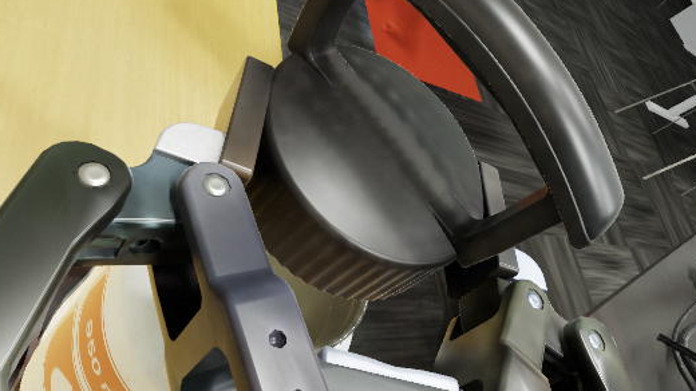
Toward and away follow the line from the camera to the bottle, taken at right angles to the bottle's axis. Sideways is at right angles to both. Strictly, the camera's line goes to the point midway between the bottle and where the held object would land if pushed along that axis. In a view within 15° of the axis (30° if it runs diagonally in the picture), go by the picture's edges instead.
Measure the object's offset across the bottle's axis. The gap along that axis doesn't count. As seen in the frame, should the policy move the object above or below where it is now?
Below
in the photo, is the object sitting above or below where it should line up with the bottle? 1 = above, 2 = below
1
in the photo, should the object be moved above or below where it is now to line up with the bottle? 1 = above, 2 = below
2
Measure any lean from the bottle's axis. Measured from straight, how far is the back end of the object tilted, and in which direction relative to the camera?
2°, toward the camera
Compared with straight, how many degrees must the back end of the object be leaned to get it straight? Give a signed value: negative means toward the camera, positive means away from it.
+2°
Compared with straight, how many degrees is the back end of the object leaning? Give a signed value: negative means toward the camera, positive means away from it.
-2°
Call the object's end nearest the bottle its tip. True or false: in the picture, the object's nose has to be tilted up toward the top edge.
True
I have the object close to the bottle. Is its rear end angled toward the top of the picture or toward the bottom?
Top
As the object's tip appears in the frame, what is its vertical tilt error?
Tip tilted down
